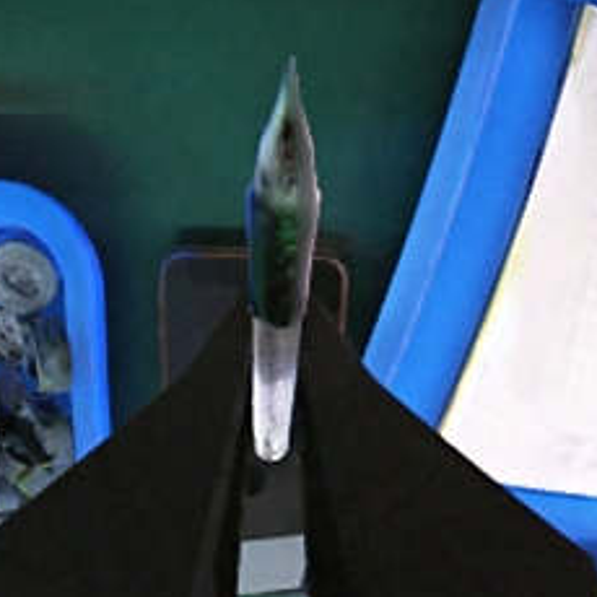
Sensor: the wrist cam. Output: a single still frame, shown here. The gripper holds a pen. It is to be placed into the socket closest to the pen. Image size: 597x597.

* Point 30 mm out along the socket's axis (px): (247, 430)
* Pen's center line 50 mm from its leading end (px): (275, 378)
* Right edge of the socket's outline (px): (267, 480)
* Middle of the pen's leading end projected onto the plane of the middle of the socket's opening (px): (269, 464)
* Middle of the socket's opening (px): (248, 480)
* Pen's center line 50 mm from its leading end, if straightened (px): (276, 339)
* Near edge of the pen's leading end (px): (270, 461)
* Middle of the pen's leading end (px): (270, 446)
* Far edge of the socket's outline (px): (248, 463)
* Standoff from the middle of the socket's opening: 11.2 mm
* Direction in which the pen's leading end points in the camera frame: [-0.05, 0.69, 0.72]
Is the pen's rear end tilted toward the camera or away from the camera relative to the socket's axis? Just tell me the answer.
Toward
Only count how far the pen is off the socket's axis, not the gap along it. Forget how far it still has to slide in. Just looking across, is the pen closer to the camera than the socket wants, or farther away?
farther away
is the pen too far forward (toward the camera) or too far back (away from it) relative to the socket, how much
too far back, 5.7 mm
